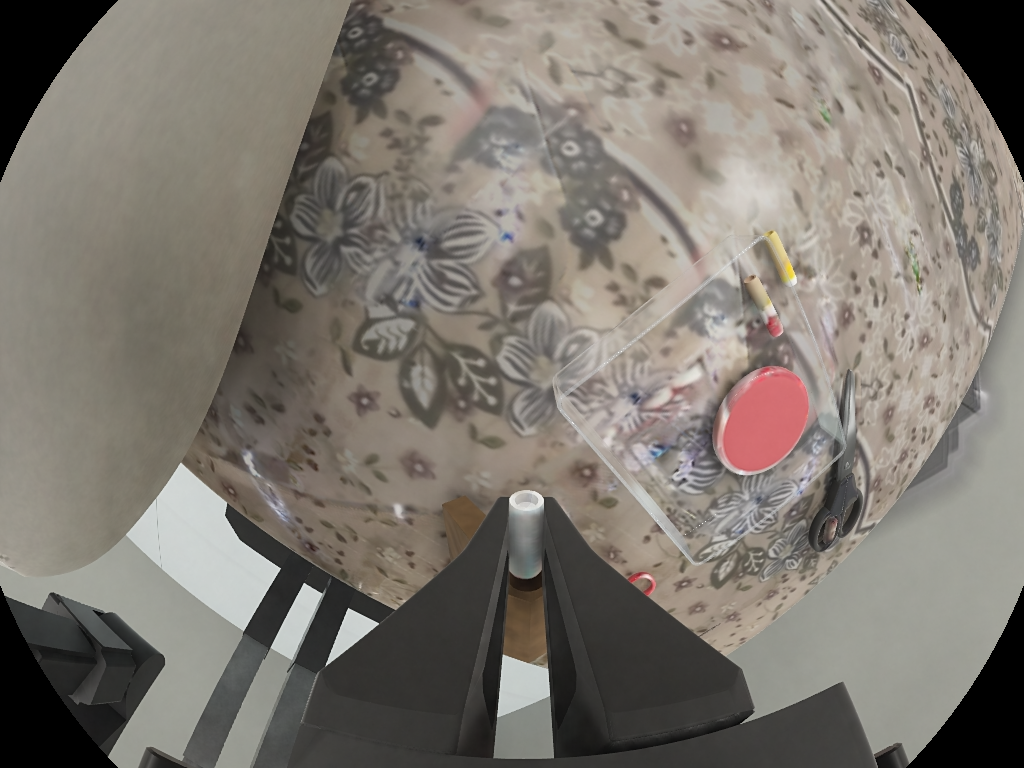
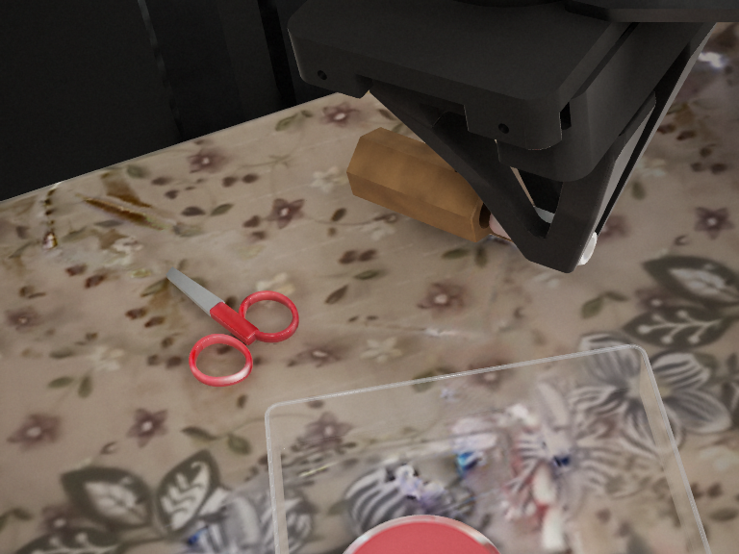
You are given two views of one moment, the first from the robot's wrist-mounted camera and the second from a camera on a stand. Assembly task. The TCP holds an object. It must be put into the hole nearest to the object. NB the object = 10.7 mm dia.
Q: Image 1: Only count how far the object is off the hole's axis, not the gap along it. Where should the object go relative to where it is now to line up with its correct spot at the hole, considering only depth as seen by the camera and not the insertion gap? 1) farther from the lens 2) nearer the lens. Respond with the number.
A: 2

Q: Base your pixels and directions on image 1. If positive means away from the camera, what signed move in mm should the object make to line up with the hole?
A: -2.0 mm

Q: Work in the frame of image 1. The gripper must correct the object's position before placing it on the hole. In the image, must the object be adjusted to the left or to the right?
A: To the right
